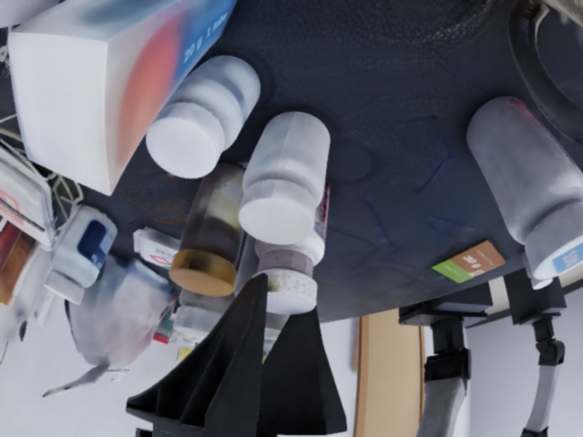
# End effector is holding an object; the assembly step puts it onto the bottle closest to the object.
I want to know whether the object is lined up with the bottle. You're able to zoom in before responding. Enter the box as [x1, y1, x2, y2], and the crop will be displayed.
[250, 230, 360, 340]
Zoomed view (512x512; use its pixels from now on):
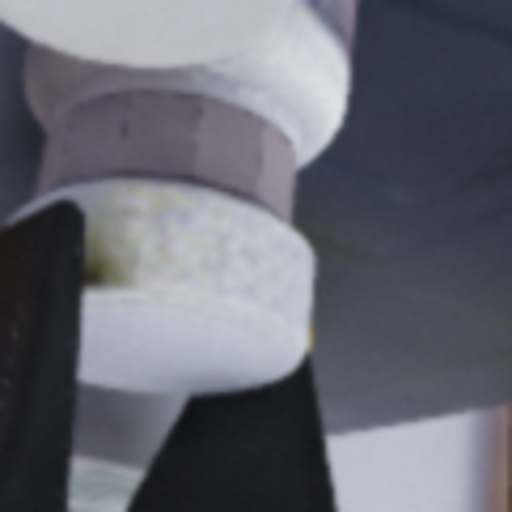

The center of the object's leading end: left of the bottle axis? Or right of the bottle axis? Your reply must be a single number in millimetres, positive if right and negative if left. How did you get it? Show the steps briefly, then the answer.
Leading end at (162, 242), bottle at (163, 228)
Gap along the axis ≈ 2.7 mm
Pushed straight on, it lands at (165, 222)
Its miss has a component of 1.0 px right
Scale that way ≈ 8.27 px/mm
Offset = 1.0 / 8.27 = 0.1 mm
Answer: 0.1

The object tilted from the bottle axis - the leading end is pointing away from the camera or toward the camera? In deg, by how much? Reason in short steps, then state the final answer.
If it were straight, the object would be seen about 68° from end-on
It's seen about 67° from end-on
Its back end leans 68 - 67 = 1° toward the camera, so its leading end points away from the camera
Answer: away, 1°
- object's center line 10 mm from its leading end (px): (153, 321)
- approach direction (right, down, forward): [0.11, -0.80, 0.59]
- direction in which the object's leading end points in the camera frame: [0.10, -0.79, 0.60]
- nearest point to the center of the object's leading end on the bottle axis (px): (160, 249)
